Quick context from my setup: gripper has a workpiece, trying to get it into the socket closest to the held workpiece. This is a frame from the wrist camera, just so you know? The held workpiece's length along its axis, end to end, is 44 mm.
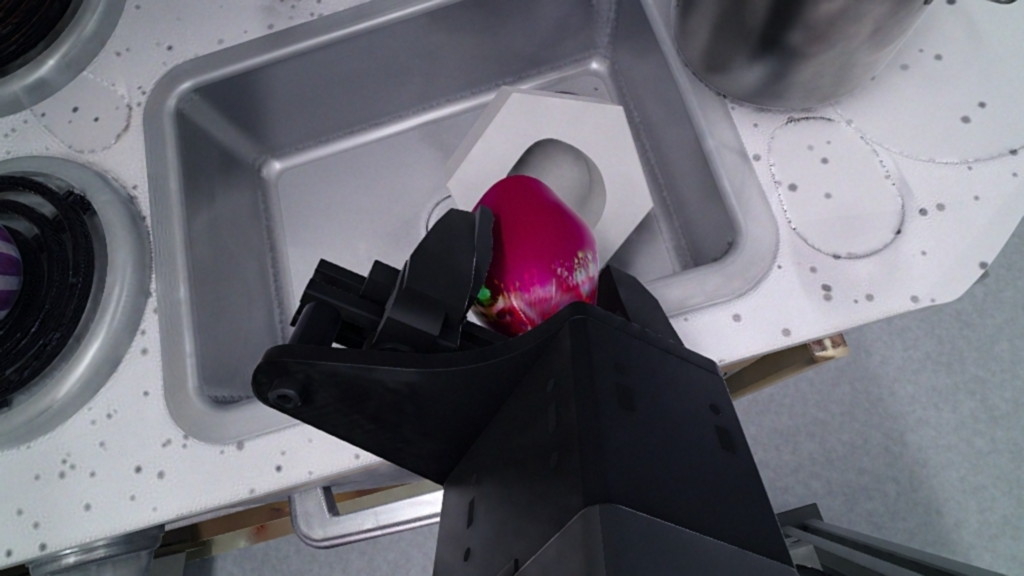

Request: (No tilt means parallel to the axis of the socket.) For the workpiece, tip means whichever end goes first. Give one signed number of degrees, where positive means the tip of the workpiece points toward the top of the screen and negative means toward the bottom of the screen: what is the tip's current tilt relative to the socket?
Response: 10

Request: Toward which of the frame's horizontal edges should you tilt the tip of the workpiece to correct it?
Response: Toward the bottom edge

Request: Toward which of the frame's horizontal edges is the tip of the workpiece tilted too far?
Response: Toward the top edge

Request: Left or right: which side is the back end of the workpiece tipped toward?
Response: Left

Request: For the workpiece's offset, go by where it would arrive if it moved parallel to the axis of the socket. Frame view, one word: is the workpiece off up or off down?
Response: up

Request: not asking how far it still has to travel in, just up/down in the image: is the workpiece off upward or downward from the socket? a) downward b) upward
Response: b

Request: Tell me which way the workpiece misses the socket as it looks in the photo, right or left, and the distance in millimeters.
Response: Left, 21 millimeters

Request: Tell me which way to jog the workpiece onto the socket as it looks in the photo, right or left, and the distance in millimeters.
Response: Right, 21 millimeters

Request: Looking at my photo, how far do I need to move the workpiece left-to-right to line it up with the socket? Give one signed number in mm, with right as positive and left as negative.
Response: +21 mm
